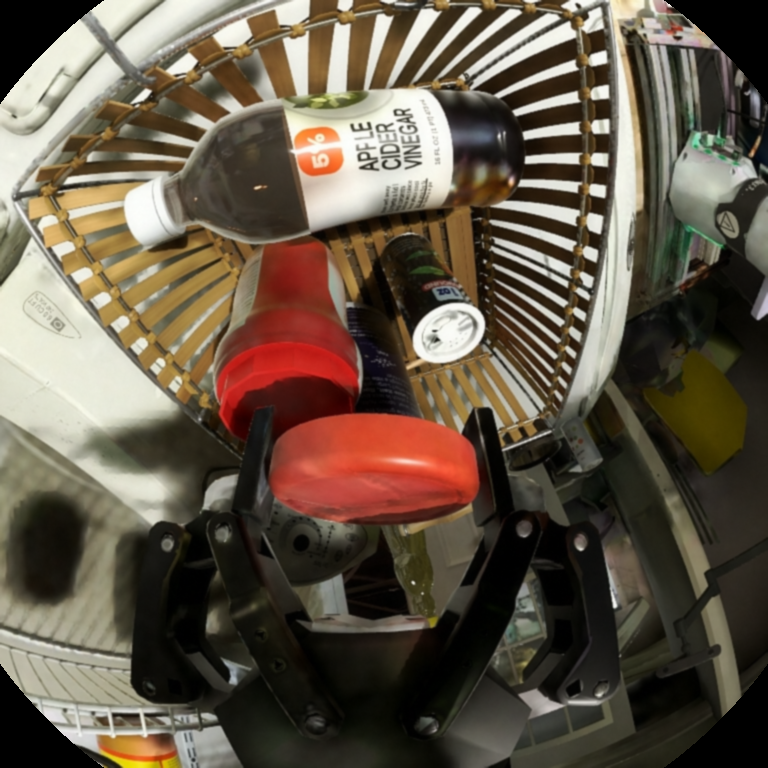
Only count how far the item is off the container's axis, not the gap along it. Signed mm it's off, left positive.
-29.5 mm
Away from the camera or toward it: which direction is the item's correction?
Away from the camera.
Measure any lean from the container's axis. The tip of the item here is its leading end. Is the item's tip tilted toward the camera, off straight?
Yes.
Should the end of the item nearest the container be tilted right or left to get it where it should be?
left
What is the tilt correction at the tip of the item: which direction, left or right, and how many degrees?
Left, 11°
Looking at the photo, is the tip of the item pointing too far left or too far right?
It's pointing too far right.
